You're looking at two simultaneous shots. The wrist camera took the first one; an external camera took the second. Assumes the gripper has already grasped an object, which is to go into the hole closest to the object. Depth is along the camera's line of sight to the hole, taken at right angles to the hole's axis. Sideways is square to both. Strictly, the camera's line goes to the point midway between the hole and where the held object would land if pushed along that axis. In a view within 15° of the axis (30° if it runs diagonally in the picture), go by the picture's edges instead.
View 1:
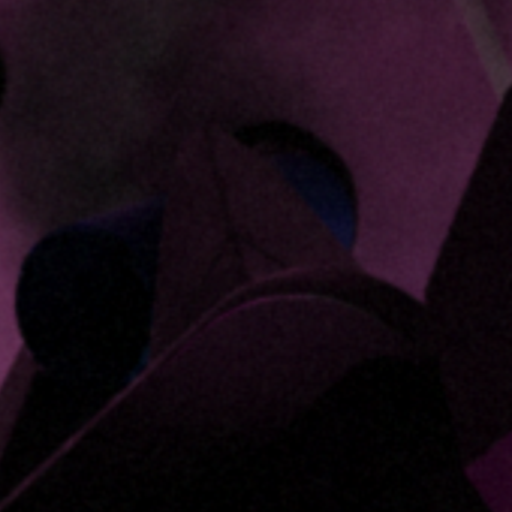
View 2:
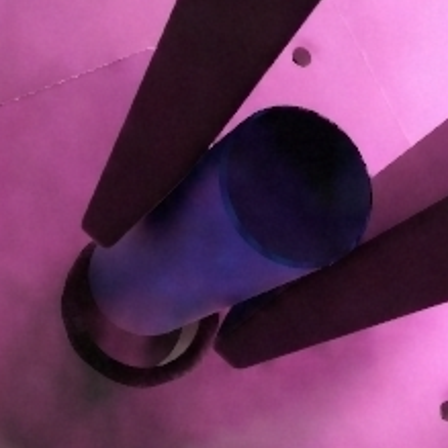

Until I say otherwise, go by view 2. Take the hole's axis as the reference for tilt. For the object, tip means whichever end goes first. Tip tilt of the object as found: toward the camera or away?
As found, the tip is tilted 2° away from the camera.
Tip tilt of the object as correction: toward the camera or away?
As correction, the tip should be tilted 2° toward the camera.
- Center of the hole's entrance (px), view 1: [278, 210]
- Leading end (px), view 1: [297, 217]
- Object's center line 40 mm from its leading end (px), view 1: [132, 288]
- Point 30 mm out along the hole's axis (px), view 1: [163, 266]
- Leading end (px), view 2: [146, 278]
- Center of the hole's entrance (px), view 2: [143, 305]
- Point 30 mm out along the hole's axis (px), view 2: [228, 261]
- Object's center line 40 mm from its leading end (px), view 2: [261, 208]
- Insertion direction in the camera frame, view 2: [-0.51, 0.20, 0.83]
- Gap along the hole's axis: 1.9 mm
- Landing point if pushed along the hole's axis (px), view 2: [142, 280]
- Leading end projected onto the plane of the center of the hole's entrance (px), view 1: [304, 214]
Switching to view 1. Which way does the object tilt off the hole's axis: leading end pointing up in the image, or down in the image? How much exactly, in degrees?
Down, 2 deg
